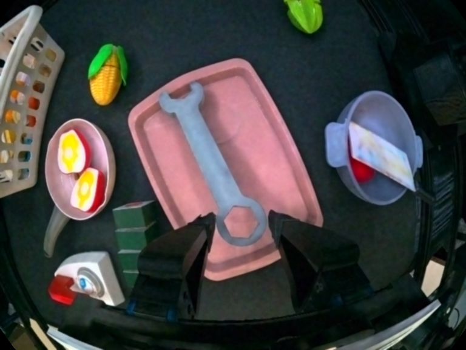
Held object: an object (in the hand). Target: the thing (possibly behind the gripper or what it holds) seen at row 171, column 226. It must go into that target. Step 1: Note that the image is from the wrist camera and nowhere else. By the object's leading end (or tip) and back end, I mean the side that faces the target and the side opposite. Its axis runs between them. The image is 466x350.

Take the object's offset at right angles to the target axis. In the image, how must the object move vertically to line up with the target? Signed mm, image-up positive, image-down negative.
-13.5 mm
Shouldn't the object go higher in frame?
No
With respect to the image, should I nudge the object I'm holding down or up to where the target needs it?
down
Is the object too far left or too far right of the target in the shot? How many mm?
Left, 17.5 mm
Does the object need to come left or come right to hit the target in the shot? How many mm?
Right, 17.5 mm
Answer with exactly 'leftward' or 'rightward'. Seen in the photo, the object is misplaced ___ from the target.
leftward
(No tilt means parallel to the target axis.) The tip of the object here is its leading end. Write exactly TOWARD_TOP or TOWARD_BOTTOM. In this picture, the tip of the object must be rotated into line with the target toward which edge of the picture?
TOWARD_TOP
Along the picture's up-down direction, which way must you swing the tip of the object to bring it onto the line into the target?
Upward
